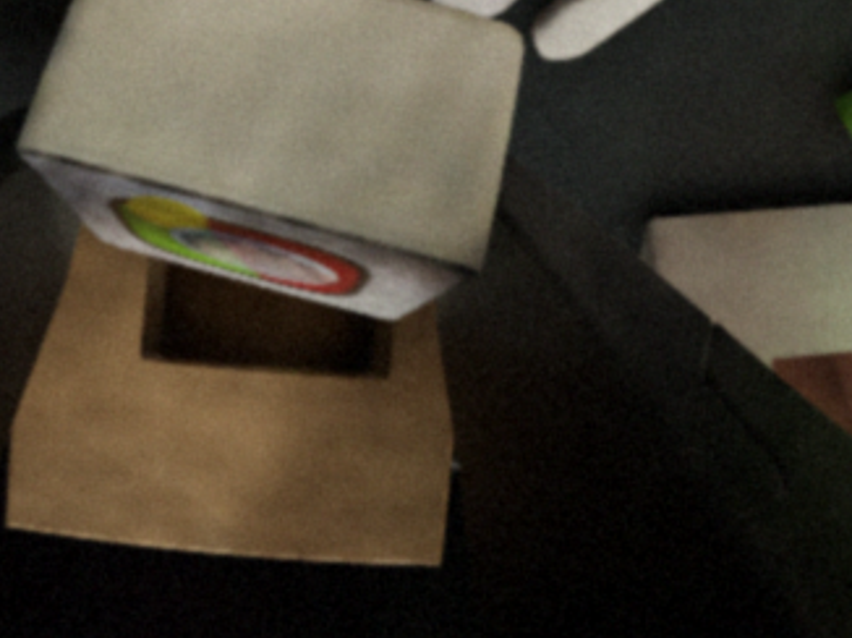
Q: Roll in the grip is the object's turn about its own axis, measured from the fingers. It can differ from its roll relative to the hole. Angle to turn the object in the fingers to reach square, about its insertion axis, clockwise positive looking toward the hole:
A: -9.9°
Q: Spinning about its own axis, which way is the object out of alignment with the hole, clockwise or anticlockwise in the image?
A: It's out clockwise.
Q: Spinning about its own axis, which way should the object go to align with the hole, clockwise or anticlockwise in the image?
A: It should go anticlockwise.
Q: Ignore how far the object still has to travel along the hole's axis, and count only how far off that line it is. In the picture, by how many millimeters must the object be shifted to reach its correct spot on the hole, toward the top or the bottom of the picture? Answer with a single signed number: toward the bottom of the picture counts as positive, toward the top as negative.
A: +10.7 mm
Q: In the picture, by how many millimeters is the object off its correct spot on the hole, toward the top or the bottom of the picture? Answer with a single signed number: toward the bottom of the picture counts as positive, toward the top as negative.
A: -10.7 mm
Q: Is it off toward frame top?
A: Yes
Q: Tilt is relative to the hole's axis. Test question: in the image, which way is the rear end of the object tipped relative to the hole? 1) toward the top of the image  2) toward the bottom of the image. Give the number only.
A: 1
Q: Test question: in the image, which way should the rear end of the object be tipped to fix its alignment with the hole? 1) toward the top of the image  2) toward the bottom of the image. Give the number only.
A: 2
